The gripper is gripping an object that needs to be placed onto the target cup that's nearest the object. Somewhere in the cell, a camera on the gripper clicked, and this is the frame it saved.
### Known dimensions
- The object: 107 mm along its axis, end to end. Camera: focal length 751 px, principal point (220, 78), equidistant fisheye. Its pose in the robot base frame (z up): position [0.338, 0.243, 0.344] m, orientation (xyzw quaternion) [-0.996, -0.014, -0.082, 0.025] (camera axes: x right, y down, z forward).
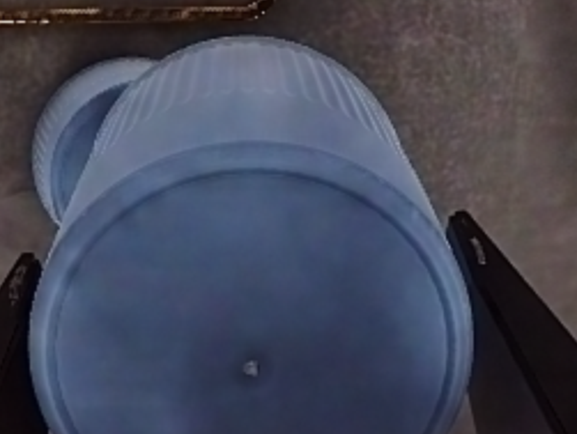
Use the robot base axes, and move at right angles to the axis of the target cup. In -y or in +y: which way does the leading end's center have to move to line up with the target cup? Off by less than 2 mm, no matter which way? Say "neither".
+y
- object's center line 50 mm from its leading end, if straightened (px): (297, 225)
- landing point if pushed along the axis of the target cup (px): (235, 191)
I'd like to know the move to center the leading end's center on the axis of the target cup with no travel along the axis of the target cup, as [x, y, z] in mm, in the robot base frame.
[-23.8, 2.8, 0.0]
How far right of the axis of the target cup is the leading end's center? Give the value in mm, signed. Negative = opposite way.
23.7
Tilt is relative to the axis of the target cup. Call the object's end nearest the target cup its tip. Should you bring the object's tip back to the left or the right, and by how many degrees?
The left, 11°
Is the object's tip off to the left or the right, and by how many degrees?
The right, 11°
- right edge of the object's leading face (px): (406, 199)
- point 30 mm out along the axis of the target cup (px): (160, 192)
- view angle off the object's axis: 12 deg
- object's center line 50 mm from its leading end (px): (248, 249)
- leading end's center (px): (246, 198)
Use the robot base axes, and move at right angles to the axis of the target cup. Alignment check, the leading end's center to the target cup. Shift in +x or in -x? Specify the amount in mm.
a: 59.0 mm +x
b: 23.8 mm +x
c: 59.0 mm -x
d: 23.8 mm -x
d
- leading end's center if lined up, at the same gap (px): (155, 186)
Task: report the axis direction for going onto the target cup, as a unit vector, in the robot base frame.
[0.00, 0.00, -1.00]
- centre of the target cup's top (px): (151, 180)
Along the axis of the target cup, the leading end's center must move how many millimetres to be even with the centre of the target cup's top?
Can't tell exactly when looking along the axis: probably 0 to 19 mm. A look from the side would settle it.
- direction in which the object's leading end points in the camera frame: [0.03, -0.04, 1.00]
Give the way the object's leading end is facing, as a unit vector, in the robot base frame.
[0.19, 0.10, -0.98]
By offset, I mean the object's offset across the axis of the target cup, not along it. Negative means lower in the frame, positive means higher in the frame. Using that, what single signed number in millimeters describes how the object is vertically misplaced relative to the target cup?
-3.4 mm
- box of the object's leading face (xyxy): [87, 35, 406, 347]
